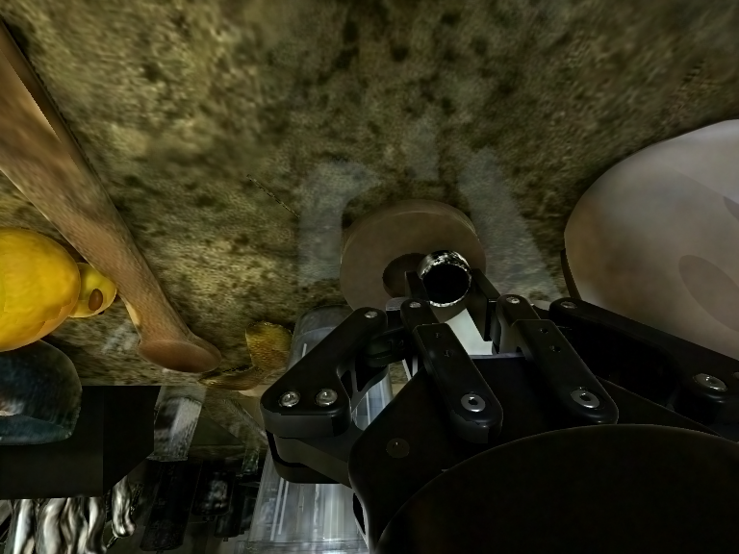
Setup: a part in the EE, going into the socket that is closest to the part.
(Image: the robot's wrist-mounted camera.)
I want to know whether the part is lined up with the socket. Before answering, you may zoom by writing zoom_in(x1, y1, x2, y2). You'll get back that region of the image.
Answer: zoom_in(290, 180, 530, 420)
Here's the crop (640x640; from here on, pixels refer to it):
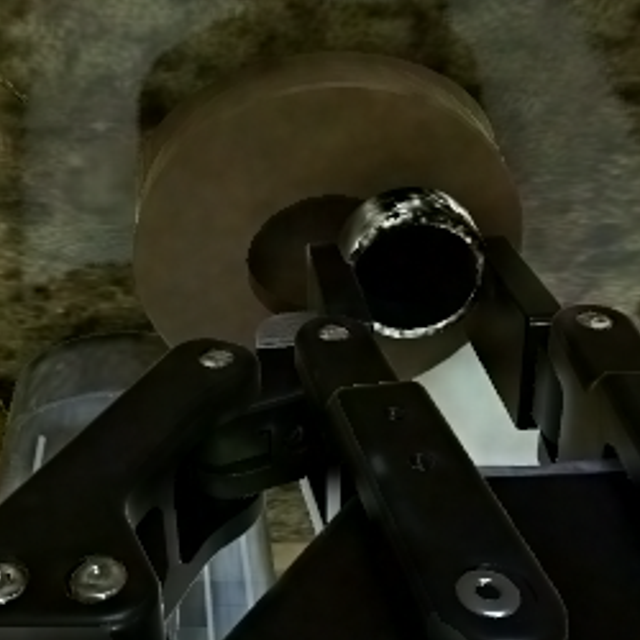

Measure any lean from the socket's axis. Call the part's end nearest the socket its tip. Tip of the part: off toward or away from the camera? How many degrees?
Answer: Away, 3°

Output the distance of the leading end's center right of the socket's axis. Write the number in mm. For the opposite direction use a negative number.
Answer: 15.9

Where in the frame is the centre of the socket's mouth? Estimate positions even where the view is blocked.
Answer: (326, 264)

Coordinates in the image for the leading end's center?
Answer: (404, 248)

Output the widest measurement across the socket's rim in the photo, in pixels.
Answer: 163 px

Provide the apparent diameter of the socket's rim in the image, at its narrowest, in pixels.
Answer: 129 px

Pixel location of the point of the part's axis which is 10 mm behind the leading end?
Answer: (414, 276)

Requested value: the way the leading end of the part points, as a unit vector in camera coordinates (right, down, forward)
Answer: [0.01, -0.53, 0.85]

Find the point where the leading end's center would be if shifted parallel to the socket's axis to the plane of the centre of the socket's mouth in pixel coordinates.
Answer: (401, 240)
